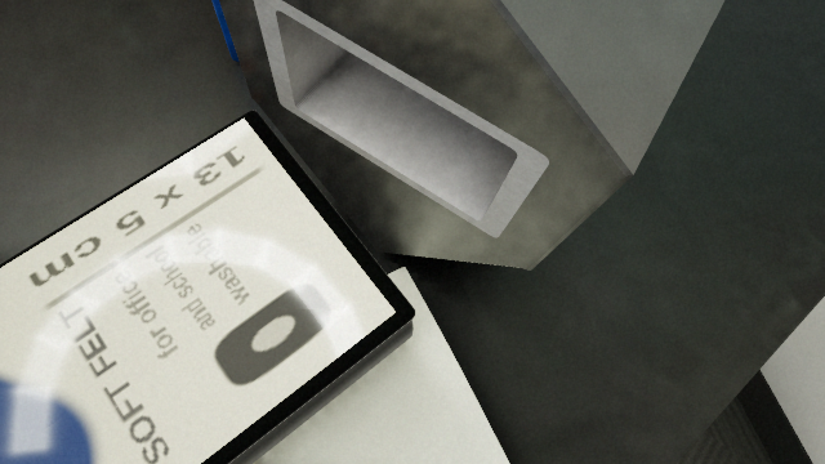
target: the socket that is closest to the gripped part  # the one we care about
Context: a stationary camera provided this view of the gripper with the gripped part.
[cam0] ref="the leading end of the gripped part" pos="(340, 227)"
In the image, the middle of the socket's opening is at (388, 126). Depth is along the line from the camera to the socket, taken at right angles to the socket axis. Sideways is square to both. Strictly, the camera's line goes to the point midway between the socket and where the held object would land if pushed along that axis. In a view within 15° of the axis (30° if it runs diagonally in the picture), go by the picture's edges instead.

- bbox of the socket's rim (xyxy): [274, 7, 520, 222]
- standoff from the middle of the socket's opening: 23.6 mm
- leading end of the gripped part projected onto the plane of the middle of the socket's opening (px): (402, 148)

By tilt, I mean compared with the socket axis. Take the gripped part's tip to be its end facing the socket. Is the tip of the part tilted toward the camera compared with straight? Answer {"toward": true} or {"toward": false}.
{"toward": true}
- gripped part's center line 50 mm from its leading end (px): (123, 381)

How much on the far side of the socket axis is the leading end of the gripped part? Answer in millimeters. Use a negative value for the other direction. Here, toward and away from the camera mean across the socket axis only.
3.7

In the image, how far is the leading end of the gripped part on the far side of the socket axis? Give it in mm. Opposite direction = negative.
3.7

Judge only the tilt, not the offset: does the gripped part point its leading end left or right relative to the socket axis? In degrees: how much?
right, 17°
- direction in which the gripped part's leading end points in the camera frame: [0.79, -0.58, 0.21]
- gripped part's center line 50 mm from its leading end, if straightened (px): (170, 446)
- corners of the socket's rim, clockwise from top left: (274, 7), (520, 153), (480, 222), (295, 107)
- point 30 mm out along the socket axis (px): (303, 231)

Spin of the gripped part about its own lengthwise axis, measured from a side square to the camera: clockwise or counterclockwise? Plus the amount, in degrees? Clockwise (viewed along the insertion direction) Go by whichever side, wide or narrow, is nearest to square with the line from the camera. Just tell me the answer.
counterclockwise, 20°

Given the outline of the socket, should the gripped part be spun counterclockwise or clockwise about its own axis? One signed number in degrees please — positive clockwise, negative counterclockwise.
1
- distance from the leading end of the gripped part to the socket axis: 6.5 mm
